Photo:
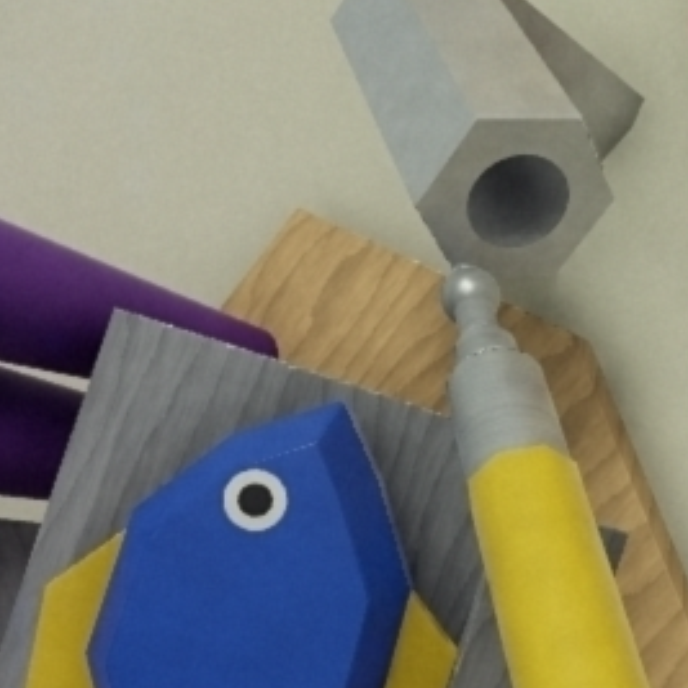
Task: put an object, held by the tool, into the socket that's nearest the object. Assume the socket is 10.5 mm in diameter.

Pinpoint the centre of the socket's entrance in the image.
[518, 202]
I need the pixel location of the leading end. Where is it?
[462, 269]
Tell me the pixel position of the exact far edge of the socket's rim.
[537, 241]
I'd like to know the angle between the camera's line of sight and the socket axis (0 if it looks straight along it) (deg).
36.1°
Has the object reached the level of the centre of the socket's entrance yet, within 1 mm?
yes
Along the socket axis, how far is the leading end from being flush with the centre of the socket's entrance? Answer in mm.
0.3 mm
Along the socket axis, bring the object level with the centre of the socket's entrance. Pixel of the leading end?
[461, 267]
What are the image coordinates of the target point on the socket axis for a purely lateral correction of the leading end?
[519, 204]
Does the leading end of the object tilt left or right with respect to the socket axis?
right
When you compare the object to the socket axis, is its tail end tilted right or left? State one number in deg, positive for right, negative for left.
-5.9
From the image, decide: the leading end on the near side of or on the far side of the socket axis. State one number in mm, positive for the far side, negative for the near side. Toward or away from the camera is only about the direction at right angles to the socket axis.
3.9
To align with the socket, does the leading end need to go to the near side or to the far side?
near side
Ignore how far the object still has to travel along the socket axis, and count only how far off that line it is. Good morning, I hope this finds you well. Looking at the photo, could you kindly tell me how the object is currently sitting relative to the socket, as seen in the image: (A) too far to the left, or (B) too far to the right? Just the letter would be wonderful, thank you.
A
